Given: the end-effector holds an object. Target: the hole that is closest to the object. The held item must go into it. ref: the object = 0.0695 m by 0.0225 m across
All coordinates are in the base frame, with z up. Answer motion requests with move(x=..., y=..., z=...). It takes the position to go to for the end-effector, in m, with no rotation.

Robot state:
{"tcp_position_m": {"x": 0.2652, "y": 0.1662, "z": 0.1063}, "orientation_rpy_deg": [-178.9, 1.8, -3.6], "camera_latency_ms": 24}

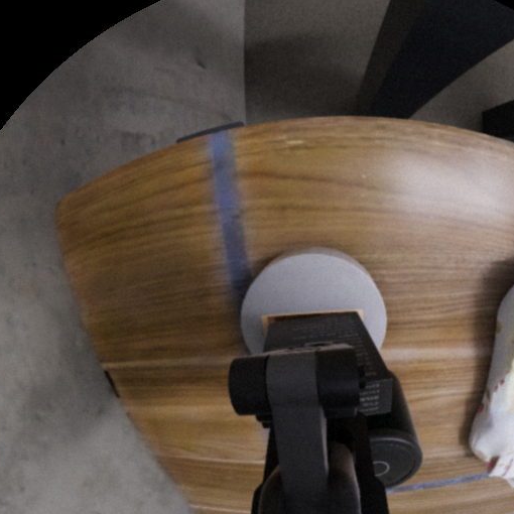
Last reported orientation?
[-178.9, 1.8, -3.6]

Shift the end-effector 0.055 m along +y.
move(x=0.2652, y=0.2212, z=0.1063)
